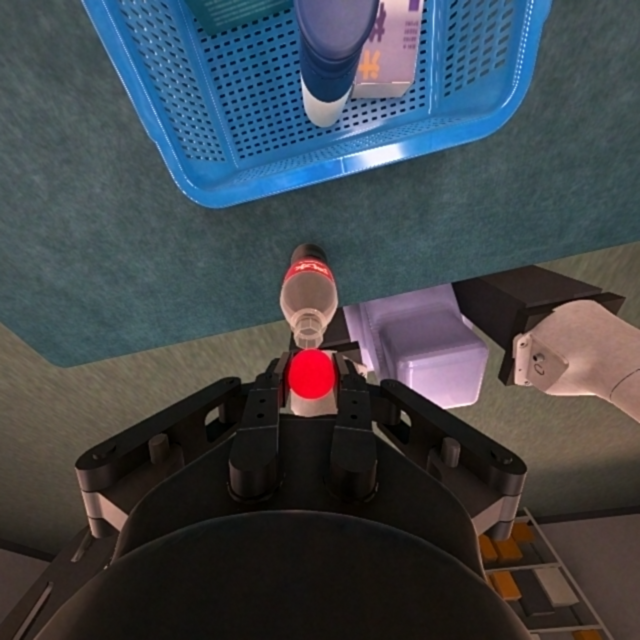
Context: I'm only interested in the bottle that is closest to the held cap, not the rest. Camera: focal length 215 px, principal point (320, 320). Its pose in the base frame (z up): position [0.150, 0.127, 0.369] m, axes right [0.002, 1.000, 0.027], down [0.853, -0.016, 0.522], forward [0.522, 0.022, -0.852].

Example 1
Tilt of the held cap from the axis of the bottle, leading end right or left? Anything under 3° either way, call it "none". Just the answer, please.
none
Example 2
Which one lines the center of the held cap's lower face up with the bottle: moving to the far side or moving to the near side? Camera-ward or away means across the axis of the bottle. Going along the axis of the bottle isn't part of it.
near side
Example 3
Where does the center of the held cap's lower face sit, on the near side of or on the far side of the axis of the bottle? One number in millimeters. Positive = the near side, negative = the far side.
-2.2
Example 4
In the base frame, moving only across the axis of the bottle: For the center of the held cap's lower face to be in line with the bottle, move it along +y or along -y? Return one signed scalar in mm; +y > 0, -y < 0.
-2.9
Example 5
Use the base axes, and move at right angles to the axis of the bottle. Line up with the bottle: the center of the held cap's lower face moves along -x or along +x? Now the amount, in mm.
2.3 mm -x
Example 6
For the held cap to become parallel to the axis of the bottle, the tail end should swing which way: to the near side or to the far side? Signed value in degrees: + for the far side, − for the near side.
17
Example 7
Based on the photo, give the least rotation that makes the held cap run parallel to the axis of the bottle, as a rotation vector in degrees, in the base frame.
[0, 17, 0]
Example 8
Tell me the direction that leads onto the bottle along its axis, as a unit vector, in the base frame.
[0.00, 0.00, -1.00]
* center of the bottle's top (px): (308, 338)
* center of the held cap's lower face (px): (311, 367)
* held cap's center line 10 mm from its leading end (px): (311, 374)
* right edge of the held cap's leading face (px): (332, 367)
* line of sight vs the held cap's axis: 27°
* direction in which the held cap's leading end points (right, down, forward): [-0.03, -0.25, 0.97]
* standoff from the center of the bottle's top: 30.6 mm
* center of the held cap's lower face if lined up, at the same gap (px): (307, 365)
